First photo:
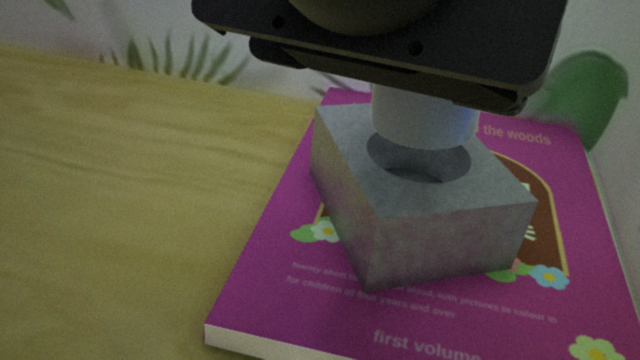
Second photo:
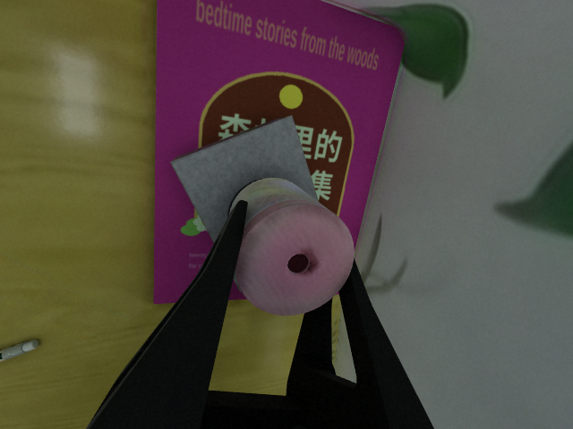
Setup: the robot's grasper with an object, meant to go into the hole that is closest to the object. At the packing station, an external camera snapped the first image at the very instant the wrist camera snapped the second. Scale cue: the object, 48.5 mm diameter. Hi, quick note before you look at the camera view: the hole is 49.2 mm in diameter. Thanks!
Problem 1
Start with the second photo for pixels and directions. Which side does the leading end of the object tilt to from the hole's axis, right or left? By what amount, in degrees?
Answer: Right, 4°
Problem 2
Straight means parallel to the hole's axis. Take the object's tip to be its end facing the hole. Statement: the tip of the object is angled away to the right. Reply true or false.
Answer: true
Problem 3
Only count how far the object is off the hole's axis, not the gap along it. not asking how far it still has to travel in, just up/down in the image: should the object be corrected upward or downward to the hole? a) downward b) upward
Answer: a
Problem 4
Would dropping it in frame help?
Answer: Yes
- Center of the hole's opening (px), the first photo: x=418, y=152
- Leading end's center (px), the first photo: x=422, y=123
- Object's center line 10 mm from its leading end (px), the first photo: x=425, y=103
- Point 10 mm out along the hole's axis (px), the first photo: x=422, y=134
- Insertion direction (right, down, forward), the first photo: [-0.09, 0.81, 0.58]
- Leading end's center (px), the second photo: x=271, y=218
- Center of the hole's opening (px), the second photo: x=266, y=216
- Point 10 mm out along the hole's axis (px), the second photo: x=270, y=221
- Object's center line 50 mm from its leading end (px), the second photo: x=294, y=258
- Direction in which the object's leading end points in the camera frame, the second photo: [-0.25, -0.30, 0.92]
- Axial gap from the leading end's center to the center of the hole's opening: 14 mm
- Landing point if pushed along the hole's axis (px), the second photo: x=265, y=211
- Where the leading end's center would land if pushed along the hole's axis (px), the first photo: x=416, y=148
